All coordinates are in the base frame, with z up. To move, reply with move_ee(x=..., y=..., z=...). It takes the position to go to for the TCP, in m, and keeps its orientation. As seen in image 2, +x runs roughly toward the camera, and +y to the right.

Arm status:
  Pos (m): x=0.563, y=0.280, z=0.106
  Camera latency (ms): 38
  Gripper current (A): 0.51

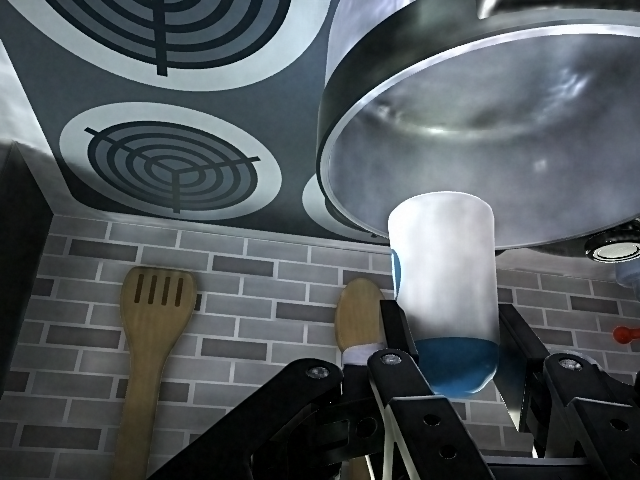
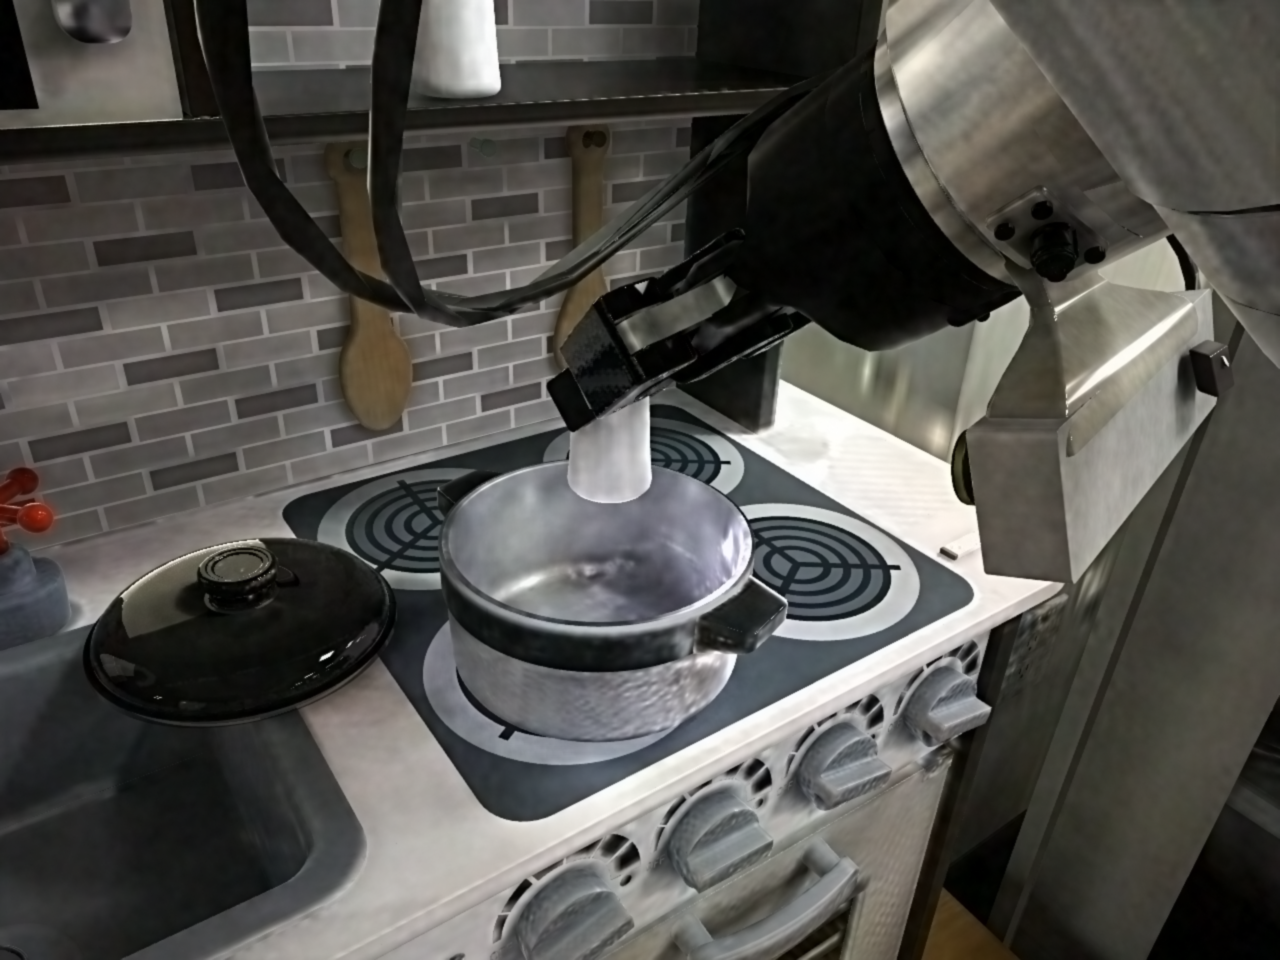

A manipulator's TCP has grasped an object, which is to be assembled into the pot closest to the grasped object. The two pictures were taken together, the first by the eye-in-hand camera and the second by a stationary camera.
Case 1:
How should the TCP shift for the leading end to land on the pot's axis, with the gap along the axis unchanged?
move_ee(x=0.586, y=0.273, z=0.106)
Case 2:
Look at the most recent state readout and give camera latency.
38 ms
